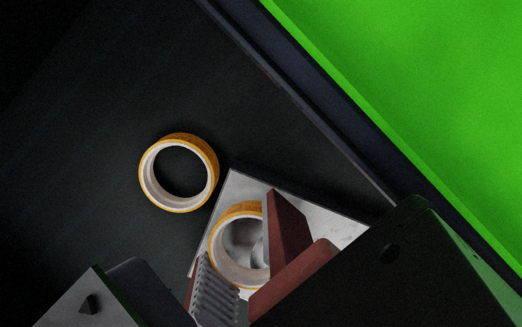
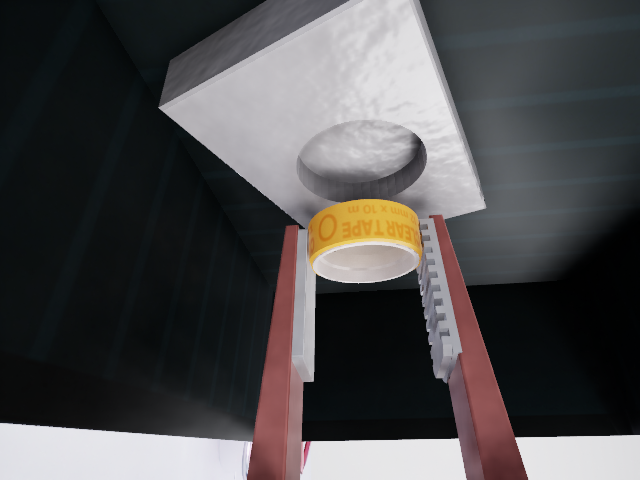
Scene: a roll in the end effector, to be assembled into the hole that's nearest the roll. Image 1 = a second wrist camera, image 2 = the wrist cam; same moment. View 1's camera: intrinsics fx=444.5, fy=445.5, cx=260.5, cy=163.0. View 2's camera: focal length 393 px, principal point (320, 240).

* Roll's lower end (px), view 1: (254, 237)
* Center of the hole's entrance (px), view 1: (289, 263)
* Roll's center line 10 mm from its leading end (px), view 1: (251, 248)
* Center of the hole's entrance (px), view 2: (360, 167)
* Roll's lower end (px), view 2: (362, 225)
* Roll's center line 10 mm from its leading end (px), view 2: (364, 254)
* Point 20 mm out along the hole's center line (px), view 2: (365, 230)
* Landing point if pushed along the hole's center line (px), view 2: (361, 209)
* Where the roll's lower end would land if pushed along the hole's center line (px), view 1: (256, 231)

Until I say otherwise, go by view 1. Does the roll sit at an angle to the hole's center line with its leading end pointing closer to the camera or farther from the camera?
Farther

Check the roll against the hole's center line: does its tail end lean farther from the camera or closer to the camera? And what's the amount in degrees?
Closer, 2°

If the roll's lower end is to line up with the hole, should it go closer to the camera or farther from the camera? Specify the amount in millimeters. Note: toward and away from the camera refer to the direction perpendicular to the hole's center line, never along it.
Farther, 13 mm

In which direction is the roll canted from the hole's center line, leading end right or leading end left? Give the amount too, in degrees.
Right, 2°

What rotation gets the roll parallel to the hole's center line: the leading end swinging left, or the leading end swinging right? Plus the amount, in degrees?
Left, 2°
